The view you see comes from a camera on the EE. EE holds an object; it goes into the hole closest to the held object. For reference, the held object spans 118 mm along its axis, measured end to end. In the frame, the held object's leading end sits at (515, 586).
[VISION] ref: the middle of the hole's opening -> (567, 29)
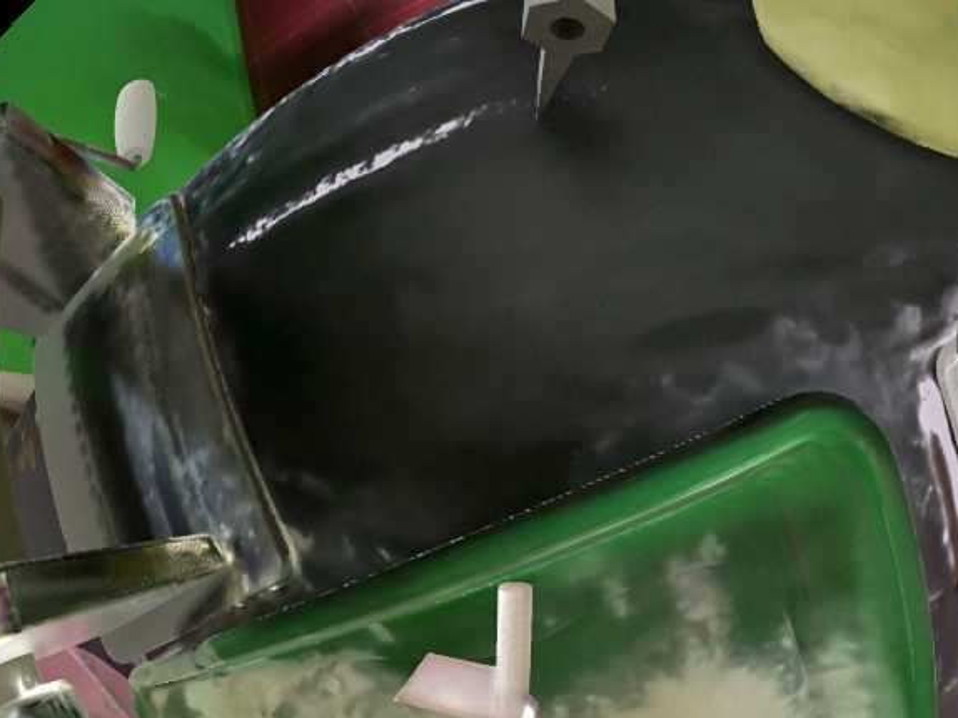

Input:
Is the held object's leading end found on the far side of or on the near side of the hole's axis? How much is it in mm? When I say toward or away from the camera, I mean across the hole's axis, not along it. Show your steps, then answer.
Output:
Leading end at (515, 586), hole at (567, 29)
Gap along the axis ≈ 127.0 mm
Pushed straight in, it lands at (542, 28)
Its miss has a component of 0.0 px to the far side
Scale that way ≈ 2.75 px/mm
Offset = 0.0 / 2.75 = 0.0 mm
Answer: 0.0 mm

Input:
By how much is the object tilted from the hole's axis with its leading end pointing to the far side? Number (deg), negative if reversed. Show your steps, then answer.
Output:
If it were straight, the object would be seen about 109° from end-on
It's seen about 108° from end-on
Its rear end leans 109 - 108 = 1° to the near side, so its leading end points to the far side
Answer: 1
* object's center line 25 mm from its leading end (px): (509, 699)
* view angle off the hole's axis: 41°
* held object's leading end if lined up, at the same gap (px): (546, 588)
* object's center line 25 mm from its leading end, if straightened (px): (509, 697)
